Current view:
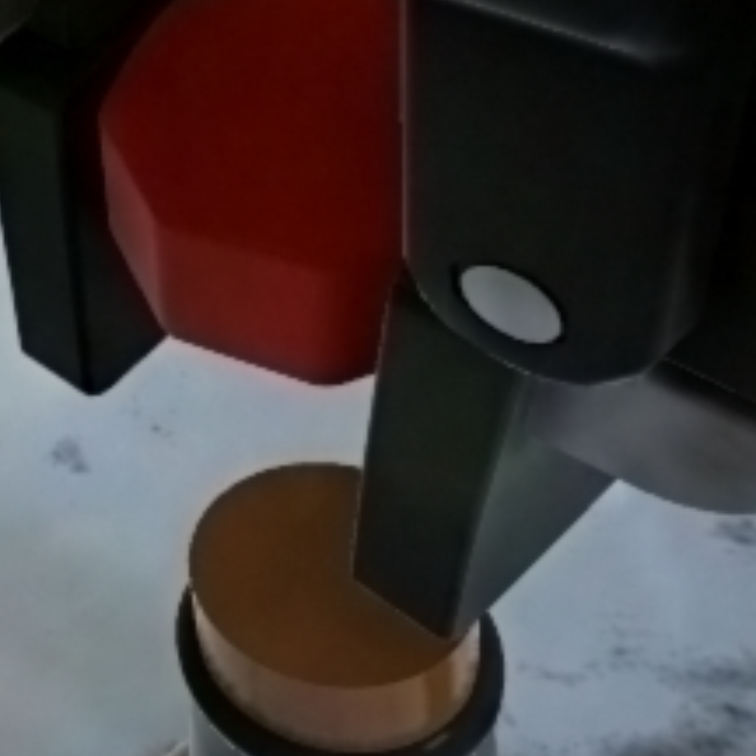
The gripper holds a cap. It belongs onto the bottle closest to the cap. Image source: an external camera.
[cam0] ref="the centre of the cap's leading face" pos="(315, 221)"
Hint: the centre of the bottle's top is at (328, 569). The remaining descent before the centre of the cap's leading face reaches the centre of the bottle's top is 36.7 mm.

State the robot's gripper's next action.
Tilt the cap's rear end 8° away from the camera, pivoting on its lower end. Move the cap 4.3 mm towards the camera. Then guide it straight on.

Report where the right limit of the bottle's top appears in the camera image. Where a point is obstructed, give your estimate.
(483, 578)

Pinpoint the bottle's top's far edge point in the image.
(323, 461)

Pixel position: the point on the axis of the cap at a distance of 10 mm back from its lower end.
(314, 130)

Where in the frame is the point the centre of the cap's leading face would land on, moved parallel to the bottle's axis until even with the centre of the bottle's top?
(328, 522)

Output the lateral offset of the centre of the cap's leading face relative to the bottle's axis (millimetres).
4.3 mm
